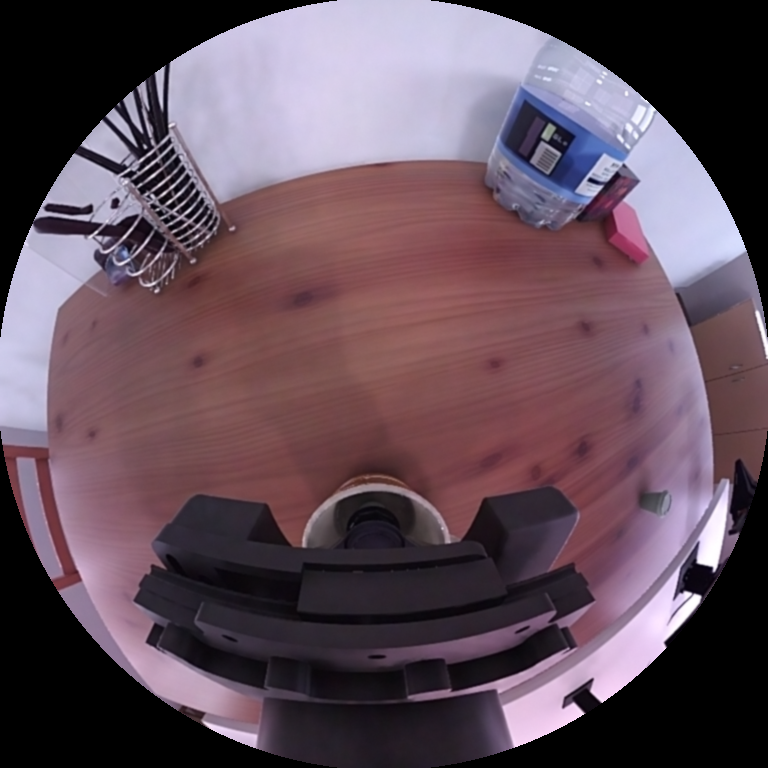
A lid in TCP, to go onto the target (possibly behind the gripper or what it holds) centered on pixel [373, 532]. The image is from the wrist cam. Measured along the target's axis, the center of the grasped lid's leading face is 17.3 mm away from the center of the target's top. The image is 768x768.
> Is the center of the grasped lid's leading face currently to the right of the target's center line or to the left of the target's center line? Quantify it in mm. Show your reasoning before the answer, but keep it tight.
Leading end at (374,547), target at (373,532)
Gap along the axis ≈ 17.3 mm
Pushed straight on, it lands at (374,536)
Its miss has a component of 0.6 px to the right
Scale that way ≈ 1.56 px/mm
Offset = 0.6 / 1.56 = 0.4 mm
=> right, 0.4 mm

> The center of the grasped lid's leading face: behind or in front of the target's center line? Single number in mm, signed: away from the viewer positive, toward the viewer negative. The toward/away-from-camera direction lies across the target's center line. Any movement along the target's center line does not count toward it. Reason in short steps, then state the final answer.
Leading end at (374,547), target at (373,532)
Gap along the axis ≈ 17.3 mm
Pushed straight on, it lands at (374,536)
Its miss has a component of 3.5 px away from the viewer
Scale that way ≈ 1.37 px/mm
Offset = 3.5 / 1.37 = 2.6 mm
=> 2.6

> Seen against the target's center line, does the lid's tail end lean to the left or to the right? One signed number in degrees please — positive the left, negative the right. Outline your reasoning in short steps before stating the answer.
Leading end at (374,547)
10 mm back along its center line: (375,555)
If it were straight, that would be at (375,554)
The difference has a component of 0.0 px to the left
At about 1.83 px/mm, that's 0.0 / 1.83 = 0.0 mm
Its tail end leans asin(0.0 / 10) = 0° that way
=> 0
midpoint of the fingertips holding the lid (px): (372,542)
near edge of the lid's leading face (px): (373,520)
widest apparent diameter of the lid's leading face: 62 px
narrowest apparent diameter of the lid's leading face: 50 px
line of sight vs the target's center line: 22°
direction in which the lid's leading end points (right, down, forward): [-0.06, 0.09, 0.99]
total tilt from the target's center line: 5°
